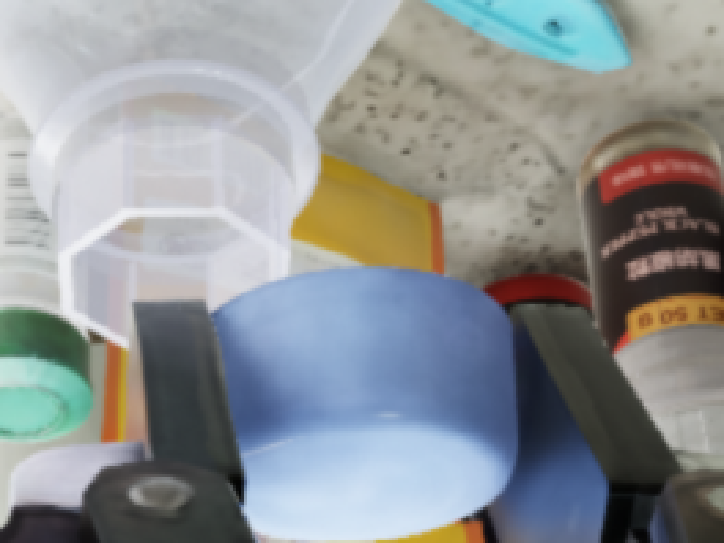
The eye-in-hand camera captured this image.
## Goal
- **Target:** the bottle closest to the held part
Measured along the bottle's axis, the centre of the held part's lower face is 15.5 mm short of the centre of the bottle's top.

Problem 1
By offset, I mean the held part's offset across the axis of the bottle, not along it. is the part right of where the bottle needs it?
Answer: yes

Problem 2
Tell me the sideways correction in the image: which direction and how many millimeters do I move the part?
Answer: Left, 17.8 mm

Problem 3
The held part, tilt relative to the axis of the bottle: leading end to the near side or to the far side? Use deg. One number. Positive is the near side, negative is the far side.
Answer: +7

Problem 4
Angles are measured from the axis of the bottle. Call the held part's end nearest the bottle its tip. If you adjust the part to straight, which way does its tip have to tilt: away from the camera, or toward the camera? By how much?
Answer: Away from the camera, 7 degrees

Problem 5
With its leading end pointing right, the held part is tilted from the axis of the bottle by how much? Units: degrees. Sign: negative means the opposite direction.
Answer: 0

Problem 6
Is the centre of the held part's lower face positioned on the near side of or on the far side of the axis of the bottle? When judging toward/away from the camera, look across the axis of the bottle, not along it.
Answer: near side

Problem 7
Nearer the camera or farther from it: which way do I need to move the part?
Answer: Farther from it.

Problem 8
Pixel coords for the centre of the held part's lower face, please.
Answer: (346, 349)

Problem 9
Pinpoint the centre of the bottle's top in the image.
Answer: (172, 282)

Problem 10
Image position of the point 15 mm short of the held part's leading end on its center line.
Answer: (354, 485)

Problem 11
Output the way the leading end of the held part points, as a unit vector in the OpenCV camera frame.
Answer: [0.01, -0.93, 0.36]

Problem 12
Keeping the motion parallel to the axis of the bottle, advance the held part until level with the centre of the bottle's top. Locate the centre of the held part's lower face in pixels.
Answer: (338, 227)

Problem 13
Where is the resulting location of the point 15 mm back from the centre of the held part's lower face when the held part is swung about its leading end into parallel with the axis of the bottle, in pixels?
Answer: (354, 477)
